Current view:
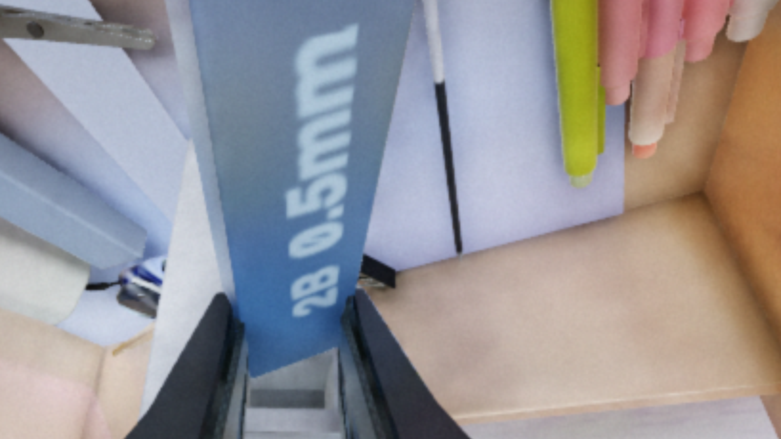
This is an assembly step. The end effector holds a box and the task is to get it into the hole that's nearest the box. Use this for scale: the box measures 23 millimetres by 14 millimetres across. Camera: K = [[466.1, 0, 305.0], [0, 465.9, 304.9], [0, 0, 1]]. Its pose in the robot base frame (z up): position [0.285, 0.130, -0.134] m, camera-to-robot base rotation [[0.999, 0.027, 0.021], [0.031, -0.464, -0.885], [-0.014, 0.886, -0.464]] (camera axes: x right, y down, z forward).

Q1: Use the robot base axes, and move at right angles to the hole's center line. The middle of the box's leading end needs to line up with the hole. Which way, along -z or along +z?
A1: +z
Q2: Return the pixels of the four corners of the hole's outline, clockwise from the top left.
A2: (241, 351), (332, 353), (333, 409), (237, 407)
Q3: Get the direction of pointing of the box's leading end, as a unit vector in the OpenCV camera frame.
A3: [-0.03, 0.55, 0.83]
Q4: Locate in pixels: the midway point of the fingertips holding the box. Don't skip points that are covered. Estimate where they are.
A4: (295, 319)
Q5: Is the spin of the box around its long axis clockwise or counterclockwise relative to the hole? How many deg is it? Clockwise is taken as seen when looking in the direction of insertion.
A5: Counterclockwise, 24 degrees
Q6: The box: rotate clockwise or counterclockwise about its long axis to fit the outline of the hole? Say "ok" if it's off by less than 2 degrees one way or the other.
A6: Clockwise
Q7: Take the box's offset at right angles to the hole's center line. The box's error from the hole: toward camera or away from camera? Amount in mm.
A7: Away from camera, 5.2 mm.
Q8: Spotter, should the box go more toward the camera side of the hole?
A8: Yes
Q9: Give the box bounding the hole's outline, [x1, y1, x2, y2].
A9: [237, 351, 333, 409]
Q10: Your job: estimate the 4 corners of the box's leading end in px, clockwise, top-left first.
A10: (229, 329), (320, 298), (345, 345), (250, 381)
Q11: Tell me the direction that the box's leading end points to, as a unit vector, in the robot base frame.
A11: [0.00, -0.99, 0.11]
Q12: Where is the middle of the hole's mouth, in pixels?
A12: (286, 379)
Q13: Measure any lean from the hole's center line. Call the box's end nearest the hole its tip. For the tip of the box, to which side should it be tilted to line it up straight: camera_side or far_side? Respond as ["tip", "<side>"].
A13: ["tip", "far_side"]
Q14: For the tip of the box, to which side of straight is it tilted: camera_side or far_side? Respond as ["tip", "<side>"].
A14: ["tip", "camera_side"]
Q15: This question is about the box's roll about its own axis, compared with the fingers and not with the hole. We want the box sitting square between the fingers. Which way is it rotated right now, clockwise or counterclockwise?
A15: Right now it's rotated counterclockwise, by 22°.
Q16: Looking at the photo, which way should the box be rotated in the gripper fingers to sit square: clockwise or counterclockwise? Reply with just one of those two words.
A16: clockwise
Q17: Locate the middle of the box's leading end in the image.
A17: (287, 337)
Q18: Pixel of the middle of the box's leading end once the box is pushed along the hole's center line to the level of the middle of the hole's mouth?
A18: (287, 360)
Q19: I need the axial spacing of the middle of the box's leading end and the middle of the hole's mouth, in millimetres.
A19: 14.6 mm
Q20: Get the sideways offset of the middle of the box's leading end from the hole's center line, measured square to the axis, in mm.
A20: 5.2 mm
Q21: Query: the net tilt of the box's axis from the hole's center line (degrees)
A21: 6 degrees
